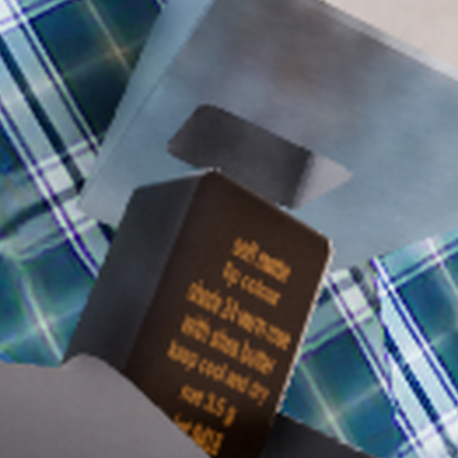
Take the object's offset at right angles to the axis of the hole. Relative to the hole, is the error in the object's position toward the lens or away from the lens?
Toward the lens
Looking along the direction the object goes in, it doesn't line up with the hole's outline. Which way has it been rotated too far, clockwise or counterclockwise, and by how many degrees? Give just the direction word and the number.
clockwise 17.0
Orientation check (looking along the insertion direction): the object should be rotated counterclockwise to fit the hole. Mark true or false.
True
